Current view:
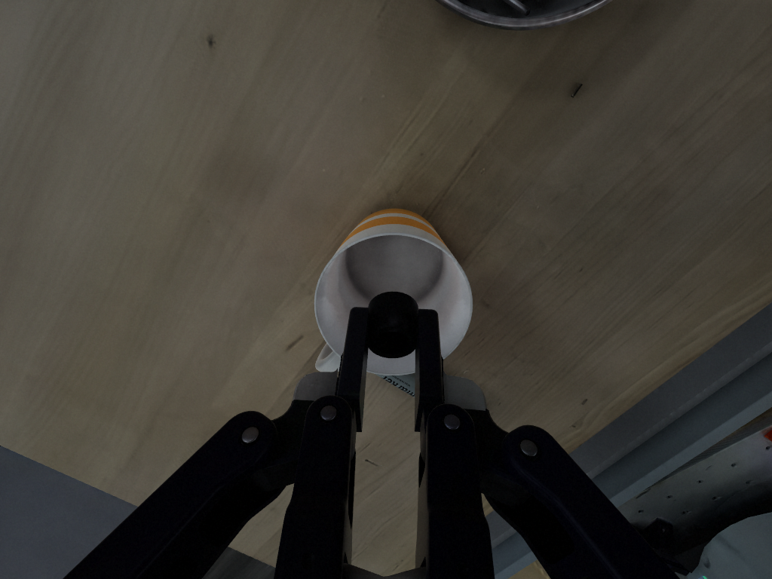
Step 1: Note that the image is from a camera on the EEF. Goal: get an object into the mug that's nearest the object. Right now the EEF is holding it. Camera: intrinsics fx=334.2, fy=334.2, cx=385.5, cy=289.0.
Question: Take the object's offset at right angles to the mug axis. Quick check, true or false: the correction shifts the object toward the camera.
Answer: False
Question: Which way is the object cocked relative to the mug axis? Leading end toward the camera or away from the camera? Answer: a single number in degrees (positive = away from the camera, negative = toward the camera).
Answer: -19.8
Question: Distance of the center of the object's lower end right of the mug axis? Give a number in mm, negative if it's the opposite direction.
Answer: 0.1
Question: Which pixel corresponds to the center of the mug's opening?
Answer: (392, 310)
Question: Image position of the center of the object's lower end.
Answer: (393, 309)
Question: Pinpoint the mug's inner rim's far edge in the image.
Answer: (392, 373)
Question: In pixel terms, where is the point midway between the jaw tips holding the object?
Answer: (392, 327)
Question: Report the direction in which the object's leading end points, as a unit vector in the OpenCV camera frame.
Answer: [0.04, -0.67, 0.74]
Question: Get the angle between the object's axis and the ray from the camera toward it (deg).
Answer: 45.5 degrees
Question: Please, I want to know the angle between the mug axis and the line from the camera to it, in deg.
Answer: 25.8 degrees
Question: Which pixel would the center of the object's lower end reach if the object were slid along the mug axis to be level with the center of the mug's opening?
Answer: (393, 294)
